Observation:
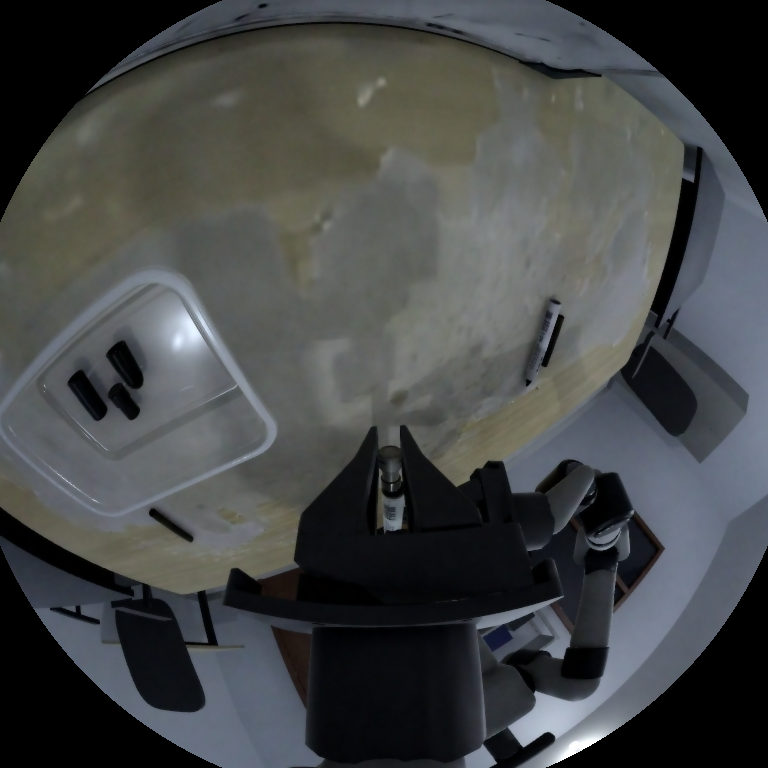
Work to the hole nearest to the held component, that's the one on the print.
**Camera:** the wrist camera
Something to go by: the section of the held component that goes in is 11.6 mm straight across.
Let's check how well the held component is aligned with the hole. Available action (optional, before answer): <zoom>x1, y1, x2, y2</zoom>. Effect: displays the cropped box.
<zoom>340, 410, 440, 510</zoom>
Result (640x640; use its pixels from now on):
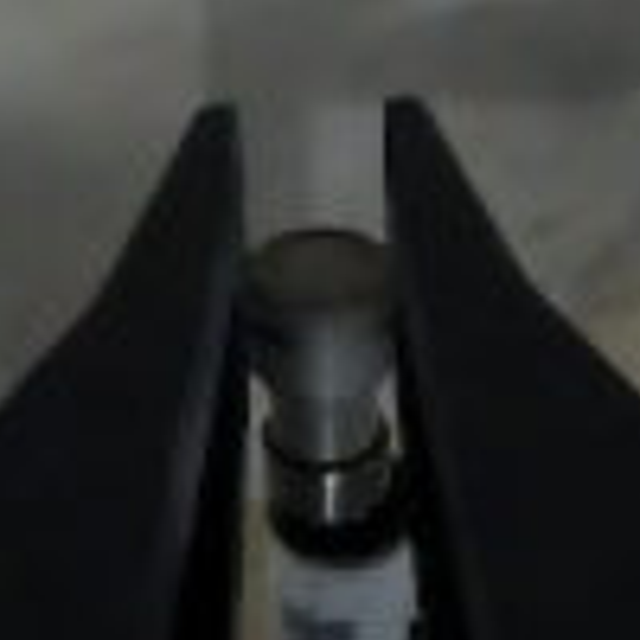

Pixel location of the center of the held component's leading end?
(326, 481)

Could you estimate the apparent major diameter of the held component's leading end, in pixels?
127 px

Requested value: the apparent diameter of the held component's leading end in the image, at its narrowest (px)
81 px

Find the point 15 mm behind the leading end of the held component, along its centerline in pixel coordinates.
(322, 353)

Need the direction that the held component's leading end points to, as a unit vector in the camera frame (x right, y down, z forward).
[0.03, 0.93, 0.36]

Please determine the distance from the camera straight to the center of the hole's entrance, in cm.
17.5 cm

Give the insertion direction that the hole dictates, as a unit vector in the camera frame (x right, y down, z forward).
[0.02, 0.74, 0.67]

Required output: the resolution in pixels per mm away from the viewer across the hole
9.3

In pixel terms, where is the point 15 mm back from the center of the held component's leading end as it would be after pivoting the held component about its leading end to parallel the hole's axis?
(326, 401)

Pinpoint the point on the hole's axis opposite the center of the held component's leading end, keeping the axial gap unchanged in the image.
(343, 477)

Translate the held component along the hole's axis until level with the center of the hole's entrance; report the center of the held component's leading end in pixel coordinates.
(326, 504)

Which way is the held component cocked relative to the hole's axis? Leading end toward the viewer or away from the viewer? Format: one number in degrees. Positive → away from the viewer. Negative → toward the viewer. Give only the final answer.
-21.3

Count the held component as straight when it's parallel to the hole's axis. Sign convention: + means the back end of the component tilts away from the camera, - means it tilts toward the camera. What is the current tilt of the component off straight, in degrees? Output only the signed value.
+21.3

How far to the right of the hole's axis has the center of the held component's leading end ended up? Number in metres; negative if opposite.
-0.0015

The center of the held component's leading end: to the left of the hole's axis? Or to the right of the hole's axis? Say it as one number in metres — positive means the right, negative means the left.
-0.0015
